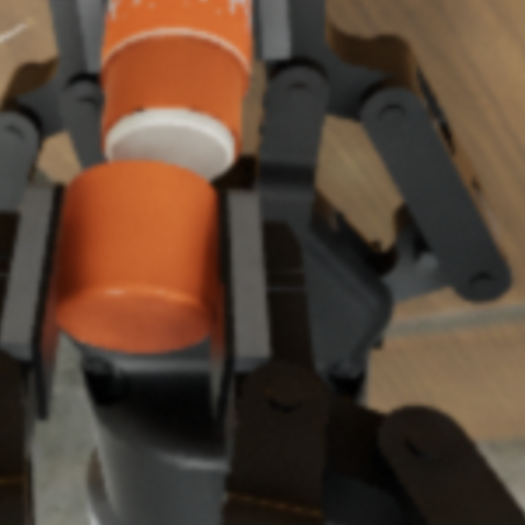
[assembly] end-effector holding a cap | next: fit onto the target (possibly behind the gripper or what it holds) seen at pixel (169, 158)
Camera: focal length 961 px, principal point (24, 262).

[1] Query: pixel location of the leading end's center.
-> (140, 200)
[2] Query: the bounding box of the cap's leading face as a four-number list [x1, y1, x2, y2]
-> [65, 159, 217, 235]
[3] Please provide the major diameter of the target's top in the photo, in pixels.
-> 128 px
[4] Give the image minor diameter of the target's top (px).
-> 69 px
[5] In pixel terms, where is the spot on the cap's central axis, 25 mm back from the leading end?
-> (133, 328)
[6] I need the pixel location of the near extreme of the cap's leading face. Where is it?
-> (142, 159)
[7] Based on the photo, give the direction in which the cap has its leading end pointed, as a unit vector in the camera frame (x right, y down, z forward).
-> [0.10, -0.89, 0.43]
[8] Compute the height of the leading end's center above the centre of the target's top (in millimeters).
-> 6.2 mm
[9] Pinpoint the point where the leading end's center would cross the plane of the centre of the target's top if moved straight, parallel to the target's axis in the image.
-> (142, 170)
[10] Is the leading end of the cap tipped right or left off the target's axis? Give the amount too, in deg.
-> left, 1 degree
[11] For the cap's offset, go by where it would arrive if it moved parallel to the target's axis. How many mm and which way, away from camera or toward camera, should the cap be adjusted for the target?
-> 4.6 mm toward the camera.
